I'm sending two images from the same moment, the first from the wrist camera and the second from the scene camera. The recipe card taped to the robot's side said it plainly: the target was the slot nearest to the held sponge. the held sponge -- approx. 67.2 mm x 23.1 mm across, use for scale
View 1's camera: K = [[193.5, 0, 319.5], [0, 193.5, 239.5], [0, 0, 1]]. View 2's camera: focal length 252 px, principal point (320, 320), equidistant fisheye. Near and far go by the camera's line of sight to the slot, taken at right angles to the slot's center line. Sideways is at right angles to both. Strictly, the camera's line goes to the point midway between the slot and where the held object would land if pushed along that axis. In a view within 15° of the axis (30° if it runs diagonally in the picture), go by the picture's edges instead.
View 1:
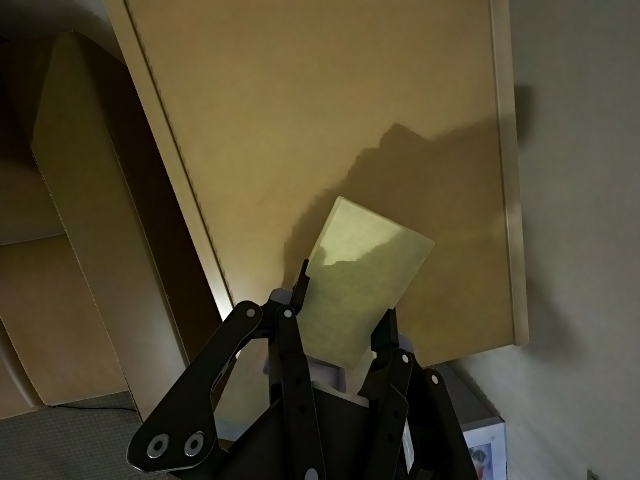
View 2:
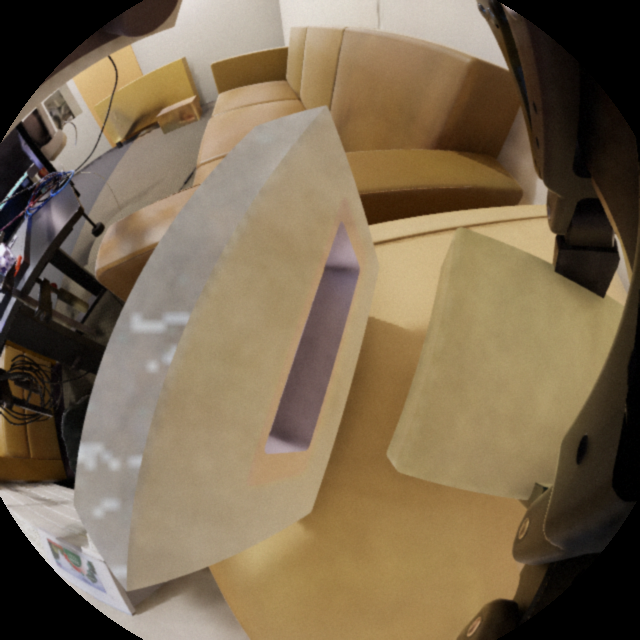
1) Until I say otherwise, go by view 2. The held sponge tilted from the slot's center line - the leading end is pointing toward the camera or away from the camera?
Toward
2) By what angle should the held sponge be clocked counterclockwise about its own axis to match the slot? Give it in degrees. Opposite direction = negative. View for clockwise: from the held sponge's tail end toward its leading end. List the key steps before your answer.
Across its leading end, its midline runs from (387, 462) to (448, 247)
Matched to the slot, that would run from (387, 462) to (448, 246)
So it's rolled about 0°
Answer: 0
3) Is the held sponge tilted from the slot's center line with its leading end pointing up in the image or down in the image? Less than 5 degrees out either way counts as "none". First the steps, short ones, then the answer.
Leading end at (429, 339)
50 mm back along its center line: (565, 386)
If it were straight, that would be at (584, 361)
The difference has a component of 28.5 px down in the image
At about 3.43 px/mm, that's 28.5 / 3.43 = 8.3 mm
Its tail end leans asin(8.3 / 50) = 10° that way, so its leading end points up in the image
Answer: Up
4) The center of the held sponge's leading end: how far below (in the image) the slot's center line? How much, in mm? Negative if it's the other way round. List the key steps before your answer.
Leading end at (429, 339), slot at (324, 337)
Gap along the axis ≈ 30.9 mm
Pushed straight in, it lands at (325, 324)
Its miss has a component of 12.7 px up in the image
Scale that way ≈ 3.29 px/mm
Offset = 12.7 / 3.29 = 3.9 mm
Answer: -3.9
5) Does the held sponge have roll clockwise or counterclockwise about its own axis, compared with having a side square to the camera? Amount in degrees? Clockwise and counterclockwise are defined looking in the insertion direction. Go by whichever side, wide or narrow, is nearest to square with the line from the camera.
Clockwise, 22 degrees
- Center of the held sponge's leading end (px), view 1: (313, 346)
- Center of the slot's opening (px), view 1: (306, 366)
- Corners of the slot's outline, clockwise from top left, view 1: (271, 341), (344, 360), (346, 393), (261, 373)
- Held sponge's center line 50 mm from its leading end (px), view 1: (341, 296)
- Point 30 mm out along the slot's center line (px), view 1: (317, 345)
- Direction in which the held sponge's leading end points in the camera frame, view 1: [-0.42, 0.88, 0.24]
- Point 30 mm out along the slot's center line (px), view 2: (424, 353)
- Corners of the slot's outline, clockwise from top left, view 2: (341, 218), (360, 268), (308, 450), (262, 454)
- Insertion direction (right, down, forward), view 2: [-0.90, -0.12, 0.43]
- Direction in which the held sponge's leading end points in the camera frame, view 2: [-0.91, -0.30, 0.29]
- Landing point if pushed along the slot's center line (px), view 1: (303, 368)
